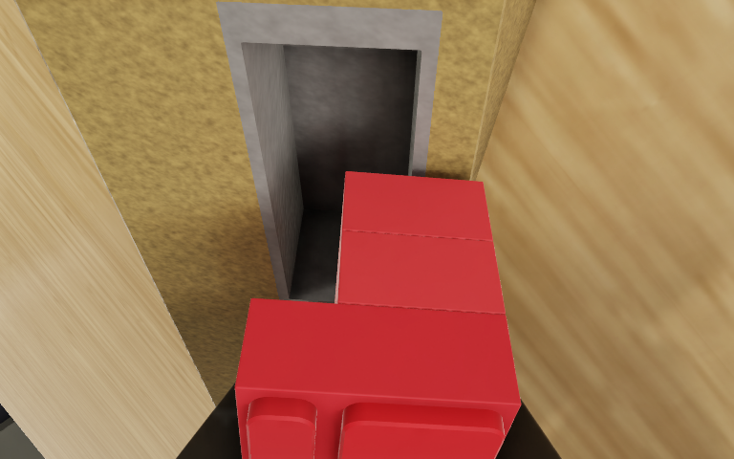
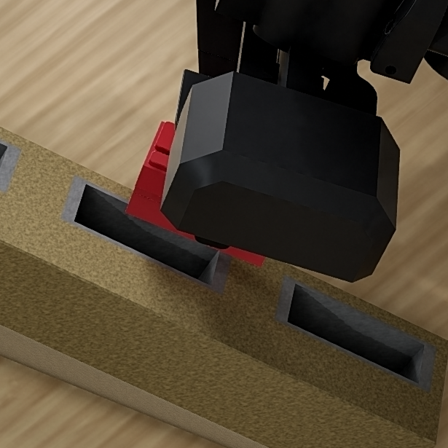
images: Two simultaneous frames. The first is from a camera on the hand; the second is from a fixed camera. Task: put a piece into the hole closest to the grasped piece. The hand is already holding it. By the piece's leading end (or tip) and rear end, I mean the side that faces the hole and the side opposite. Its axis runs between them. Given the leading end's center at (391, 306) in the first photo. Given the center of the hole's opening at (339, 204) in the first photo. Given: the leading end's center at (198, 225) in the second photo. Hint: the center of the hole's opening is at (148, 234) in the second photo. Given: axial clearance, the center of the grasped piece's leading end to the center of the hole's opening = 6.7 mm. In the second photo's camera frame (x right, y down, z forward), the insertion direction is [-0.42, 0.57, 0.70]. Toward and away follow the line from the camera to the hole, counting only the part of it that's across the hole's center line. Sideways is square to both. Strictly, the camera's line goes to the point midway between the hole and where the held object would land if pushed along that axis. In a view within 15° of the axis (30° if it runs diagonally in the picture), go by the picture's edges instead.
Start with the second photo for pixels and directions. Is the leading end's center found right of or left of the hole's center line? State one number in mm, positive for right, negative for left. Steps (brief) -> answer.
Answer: Leading end at (198, 225), hole at (148, 234)
Gap along the axis ≈ 6.7 mm
Pushed straight in, it lands at (190, 237)
Its miss has a component of 35.4 px right
Scale that way ≈ 3.03 px/mm
Offset = 35.4 / 3.03 = 11.7 mm
=> +11.7
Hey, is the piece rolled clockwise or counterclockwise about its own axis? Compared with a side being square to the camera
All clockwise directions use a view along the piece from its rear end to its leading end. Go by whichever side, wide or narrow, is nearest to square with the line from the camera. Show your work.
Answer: Across its leading end, its midline runs from (131, 197) to (265, 252)
Square to the camera, that would run from (131, 196) to (265, 253)
So it's rolled about 2° counterclockwise
=> Counterclockwise
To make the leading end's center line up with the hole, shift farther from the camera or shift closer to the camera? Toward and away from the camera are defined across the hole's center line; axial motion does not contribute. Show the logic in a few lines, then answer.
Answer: The second photo: leading end at (198, 225), hole at (148, 234)
The first photo: leading end at (391, 306), hole at (339, 204)
Let g be the gap along the axis, d the offset away from the second photo's camera, and s the offset to the right in the second photo
s ≈ 11.7 mm
In the second photo it looks 12.0 mm out along the axis: 0.72 g + 0.69 d - 0.01 s = 12.0
In the first photo it looks 8.9 mm across the axis (right is positive): 0.99 d - 0.13 s = 8.9
Solving: g = 6.7 mm, d = 10.5 mm
=> Closer
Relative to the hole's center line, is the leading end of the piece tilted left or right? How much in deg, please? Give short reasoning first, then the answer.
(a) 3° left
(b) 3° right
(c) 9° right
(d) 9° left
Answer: Leading end at (198, 225)
10 mm back along its center line: (207, 203)
If it were straight, that would be at (211, 206)
The difference has a component of 5.0 px left
At about 3.07 px/mm, that's 5.0 / 3.07 = 1.6 mm
Its rear end leans asin(1.6 / 10) = 9° that way, so its leading end points right
=> c
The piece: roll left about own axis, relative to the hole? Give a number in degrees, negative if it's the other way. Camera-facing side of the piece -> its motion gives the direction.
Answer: +5
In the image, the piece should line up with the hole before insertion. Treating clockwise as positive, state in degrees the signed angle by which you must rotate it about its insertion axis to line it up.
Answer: -5°
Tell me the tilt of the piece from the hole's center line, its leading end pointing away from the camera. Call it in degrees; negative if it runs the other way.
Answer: -1
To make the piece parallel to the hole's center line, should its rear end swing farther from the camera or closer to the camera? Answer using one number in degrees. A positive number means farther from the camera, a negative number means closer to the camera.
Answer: -1
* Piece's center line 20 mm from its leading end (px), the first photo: (393, 440)
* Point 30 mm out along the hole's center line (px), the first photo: (311, 434)
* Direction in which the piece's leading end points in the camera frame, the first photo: [0.01, -0.70, 0.71]
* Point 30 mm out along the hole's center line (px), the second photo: (186, 179)
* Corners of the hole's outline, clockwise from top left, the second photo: (85, 183), (220, 247), (211, 285), (73, 221)
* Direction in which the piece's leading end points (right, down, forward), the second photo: [-0.29, 0.67, 0.69]
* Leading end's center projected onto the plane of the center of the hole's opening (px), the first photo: (393, 266)
